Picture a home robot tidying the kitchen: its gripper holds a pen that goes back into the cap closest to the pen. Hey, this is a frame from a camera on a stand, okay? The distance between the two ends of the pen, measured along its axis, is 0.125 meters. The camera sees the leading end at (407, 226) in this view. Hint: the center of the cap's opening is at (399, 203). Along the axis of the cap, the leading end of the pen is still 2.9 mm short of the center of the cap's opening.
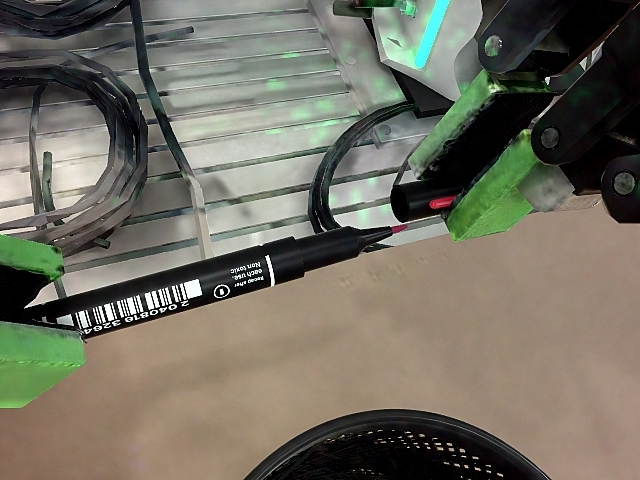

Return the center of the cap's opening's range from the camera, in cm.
16.6 cm

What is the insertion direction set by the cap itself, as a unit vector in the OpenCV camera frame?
[0.92, -0.20, 0.34]

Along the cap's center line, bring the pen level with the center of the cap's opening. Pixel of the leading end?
(417, 224)

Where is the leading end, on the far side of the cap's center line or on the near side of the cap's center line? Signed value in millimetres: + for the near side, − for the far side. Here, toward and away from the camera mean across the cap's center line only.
7.2

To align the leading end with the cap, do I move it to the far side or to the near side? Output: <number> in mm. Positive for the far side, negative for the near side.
7.2

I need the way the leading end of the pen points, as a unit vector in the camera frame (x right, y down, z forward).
[0.93, -0.26, 0.25]

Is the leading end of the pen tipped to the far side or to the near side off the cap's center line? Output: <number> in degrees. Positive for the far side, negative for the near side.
-5

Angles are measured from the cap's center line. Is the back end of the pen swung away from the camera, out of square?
Yes

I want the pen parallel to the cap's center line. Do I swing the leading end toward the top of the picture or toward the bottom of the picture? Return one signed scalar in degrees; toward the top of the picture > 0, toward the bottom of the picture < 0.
-3

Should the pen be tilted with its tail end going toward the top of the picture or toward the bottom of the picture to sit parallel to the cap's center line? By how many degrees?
up, 3°

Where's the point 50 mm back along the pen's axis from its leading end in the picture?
(223, 277)
